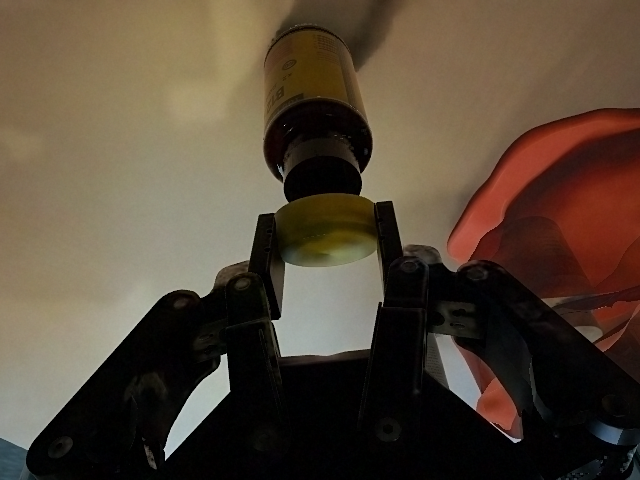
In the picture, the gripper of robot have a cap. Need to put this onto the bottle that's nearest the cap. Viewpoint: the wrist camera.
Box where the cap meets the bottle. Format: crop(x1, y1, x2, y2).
crop(250, 110, 430, 290)
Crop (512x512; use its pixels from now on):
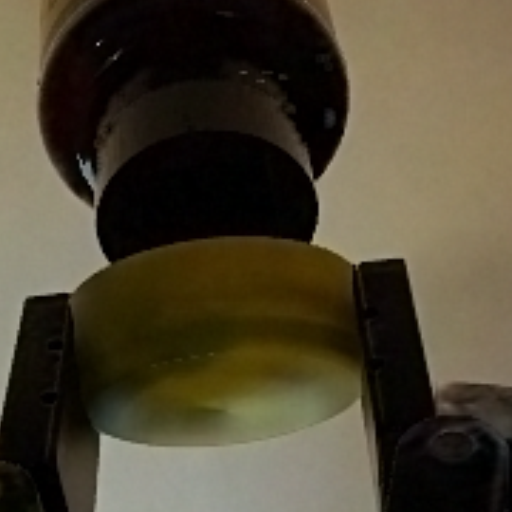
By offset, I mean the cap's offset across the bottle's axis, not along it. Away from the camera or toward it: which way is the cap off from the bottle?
toward
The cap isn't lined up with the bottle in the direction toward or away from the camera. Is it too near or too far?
Too near
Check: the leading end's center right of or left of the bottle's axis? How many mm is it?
left, 0.4 mm
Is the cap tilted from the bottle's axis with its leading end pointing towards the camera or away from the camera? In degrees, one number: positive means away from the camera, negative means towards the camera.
-23
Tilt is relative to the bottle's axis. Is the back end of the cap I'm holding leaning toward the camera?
No.
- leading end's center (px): [213, 303]
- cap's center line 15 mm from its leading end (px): [225, 407]
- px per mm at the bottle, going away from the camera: 5.2
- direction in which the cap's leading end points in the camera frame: [-0.10, -0.93, 0.36]
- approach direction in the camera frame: [-0.07, -0.72, 0.69]
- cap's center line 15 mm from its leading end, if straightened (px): [222, 384]
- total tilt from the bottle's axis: 23 degrees
